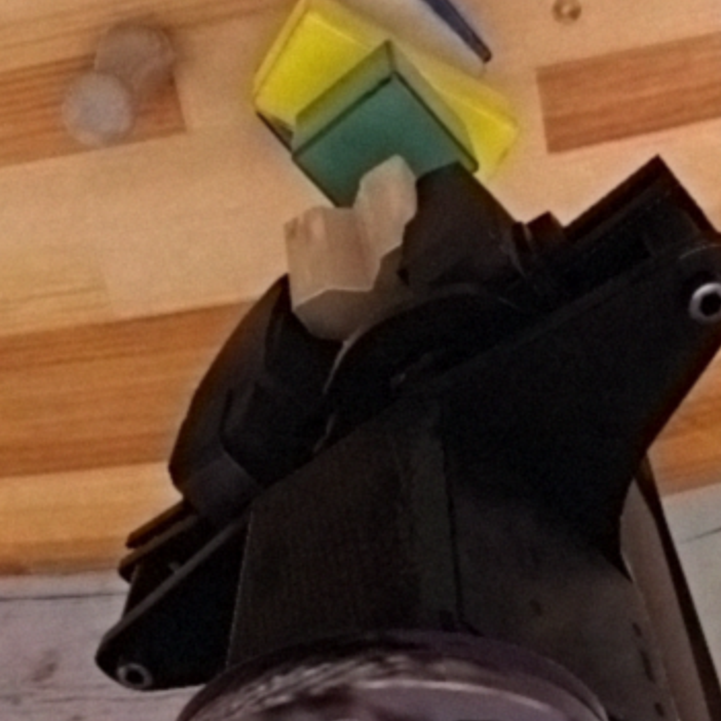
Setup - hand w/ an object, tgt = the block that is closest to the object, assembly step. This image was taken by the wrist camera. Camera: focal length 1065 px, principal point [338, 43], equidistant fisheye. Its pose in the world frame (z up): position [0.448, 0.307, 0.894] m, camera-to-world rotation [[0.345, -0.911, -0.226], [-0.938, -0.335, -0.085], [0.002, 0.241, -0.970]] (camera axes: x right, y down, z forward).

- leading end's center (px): [375, 236]
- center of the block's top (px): [386, 164]
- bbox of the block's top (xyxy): [287, 70, 483, 253]
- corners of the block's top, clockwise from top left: [287, 159], [395, 70], [483, 169], [376, 253]
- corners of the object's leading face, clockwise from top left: [279, 224], [398, 151], [468, 247], [354, 314]
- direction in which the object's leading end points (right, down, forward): [-0.10, -0.38, 0.92]
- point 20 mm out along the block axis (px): [390, 200]
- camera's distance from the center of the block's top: 22.5 cm
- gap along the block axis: 36.7 mm
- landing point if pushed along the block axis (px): [369, 165]
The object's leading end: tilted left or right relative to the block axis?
left
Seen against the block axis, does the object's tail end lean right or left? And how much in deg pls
right, 5 degrees
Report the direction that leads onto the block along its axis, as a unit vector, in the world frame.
[0.00, 0.00, -1.00]
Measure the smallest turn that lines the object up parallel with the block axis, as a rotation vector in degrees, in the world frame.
[-8, 6, 0]
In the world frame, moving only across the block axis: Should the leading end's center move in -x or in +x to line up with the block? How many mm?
+x, 1.3 mm
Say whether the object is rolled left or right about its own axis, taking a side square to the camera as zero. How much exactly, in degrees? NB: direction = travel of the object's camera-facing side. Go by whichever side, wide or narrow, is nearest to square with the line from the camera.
left, 21 degrees
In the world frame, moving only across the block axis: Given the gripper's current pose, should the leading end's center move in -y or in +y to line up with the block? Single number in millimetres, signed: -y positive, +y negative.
3.2
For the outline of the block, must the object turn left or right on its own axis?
left
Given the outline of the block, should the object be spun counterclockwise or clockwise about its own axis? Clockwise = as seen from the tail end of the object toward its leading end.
counterclockwise
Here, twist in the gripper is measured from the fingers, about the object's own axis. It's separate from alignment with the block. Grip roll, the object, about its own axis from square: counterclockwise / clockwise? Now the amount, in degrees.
clockwise, 8 degrees
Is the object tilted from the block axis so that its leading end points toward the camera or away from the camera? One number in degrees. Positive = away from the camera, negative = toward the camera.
-9
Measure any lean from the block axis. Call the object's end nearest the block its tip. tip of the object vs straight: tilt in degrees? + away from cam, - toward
-9°
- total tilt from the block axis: 10 degrees
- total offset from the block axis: 3.5 mm
